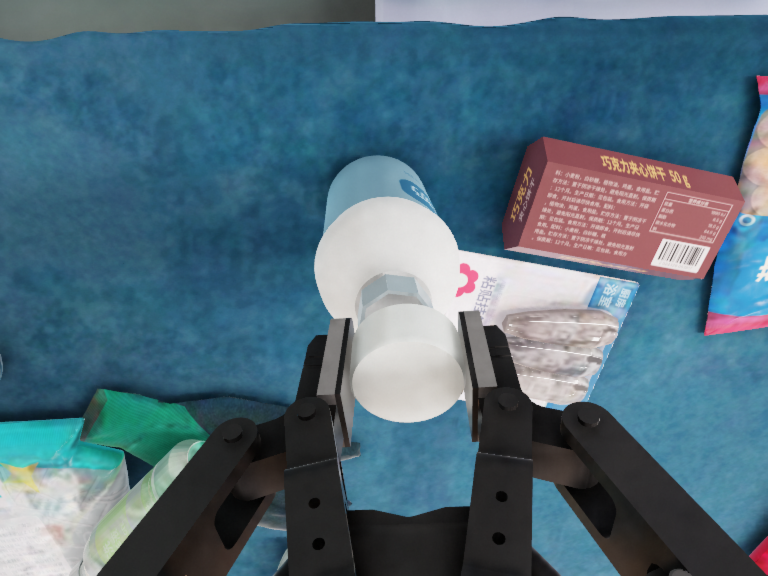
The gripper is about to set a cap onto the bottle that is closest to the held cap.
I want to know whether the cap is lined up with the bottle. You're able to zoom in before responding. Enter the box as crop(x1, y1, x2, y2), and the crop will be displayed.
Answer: crop(300, 190, 550, 440)
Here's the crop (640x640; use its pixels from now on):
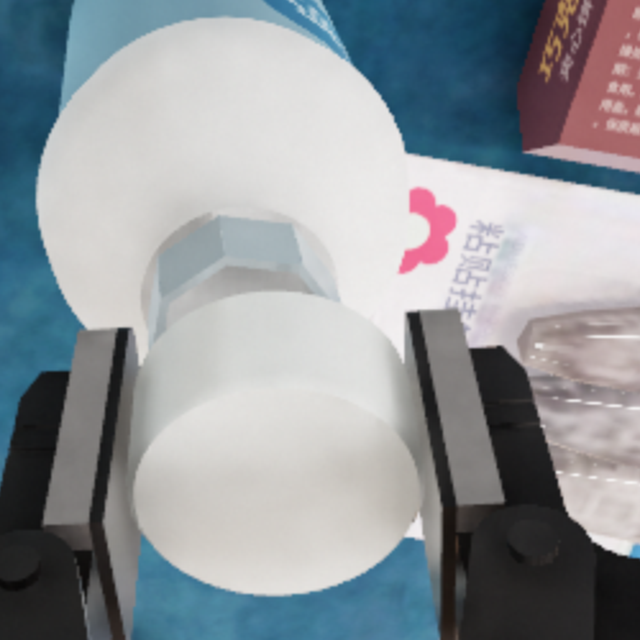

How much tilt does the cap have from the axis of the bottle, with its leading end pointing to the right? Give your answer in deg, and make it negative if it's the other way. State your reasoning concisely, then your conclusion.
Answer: Leading end at (271,403)
10 mm back along its center line: (274,455)
If it were straight, that would be at (280,448)
The difference has a component of 6.8 px to the left
At about 8.09 px/mm, that's 6.8 / 8.09 = 0.8 mm
Its rear end leans asin(0.8 / 10) = 5° that way, so its leading end points to the right
Answer: 5

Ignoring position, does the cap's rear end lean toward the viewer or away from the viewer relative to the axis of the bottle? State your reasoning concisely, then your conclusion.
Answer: If it were straight, the cap would be seen about 34° from end-on
It's seen about 41° from end-on
Its rear end leans 41 - 34 = 7° away from the viewer, so its leading end points toward the viewer
Answer: away

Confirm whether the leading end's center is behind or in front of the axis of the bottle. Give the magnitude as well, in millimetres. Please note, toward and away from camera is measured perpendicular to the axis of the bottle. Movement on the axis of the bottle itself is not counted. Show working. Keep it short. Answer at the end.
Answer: Leading end at (271,403), bottle at (247,343)
Gap along the axis ≈ 27.4 mm
Pushed straight on, it lands at (253,299)
Its miss has a component of 42.4 px toward the viewer
Scale that way ≈ 5.74 px/mm
Offset = 42.4 / 5.74 = 7.4 mm
Answer: 7.4 mm in front

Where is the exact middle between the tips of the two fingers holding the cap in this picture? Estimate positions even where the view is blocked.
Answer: (273,401)

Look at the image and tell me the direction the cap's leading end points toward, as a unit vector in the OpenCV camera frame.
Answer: [0.00, -0.56, 0.83]

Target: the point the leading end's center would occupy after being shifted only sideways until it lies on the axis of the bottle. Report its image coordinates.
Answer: (264,451)

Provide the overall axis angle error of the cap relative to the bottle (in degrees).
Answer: 8
